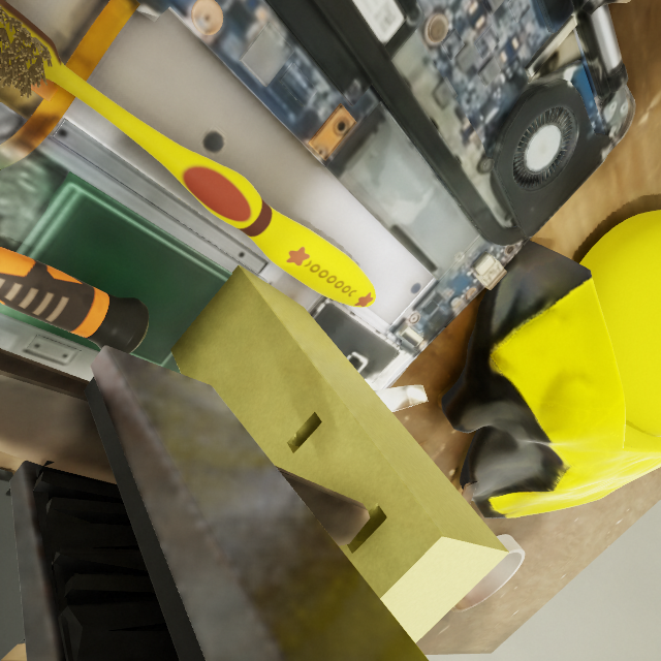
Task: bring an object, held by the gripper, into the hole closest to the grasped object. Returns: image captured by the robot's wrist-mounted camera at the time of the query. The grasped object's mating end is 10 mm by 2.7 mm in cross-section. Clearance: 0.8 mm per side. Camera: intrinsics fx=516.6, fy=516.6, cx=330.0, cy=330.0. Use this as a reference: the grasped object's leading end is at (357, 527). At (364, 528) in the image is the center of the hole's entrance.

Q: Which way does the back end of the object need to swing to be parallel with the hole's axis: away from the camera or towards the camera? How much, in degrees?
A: 8 degrees towards
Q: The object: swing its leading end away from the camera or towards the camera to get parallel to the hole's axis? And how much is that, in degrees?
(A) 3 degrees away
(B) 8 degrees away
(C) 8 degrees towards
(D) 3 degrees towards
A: B
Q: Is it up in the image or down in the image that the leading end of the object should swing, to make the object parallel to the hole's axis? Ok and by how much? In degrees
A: 5 degrees up
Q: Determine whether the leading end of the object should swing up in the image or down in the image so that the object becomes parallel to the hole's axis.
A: Up
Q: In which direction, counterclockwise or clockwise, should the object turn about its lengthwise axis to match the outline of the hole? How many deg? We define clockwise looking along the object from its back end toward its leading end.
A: 5 degrees clockwise
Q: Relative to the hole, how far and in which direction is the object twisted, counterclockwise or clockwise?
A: It's twisted 5° counterclockwise.
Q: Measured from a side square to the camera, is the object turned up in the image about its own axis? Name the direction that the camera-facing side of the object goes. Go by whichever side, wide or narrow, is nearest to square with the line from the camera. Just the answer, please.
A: No
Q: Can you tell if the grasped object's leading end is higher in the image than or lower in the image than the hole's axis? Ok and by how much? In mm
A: 0.1 mm lower
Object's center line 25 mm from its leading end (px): (271, 496)
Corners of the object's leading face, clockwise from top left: (368, 507), (373, 515), (347, 547), (342, 539)
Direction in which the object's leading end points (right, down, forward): [0.67, 0.45, 0.59]
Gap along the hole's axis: 3.7 mm
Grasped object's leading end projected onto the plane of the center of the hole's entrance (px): (366, 529)
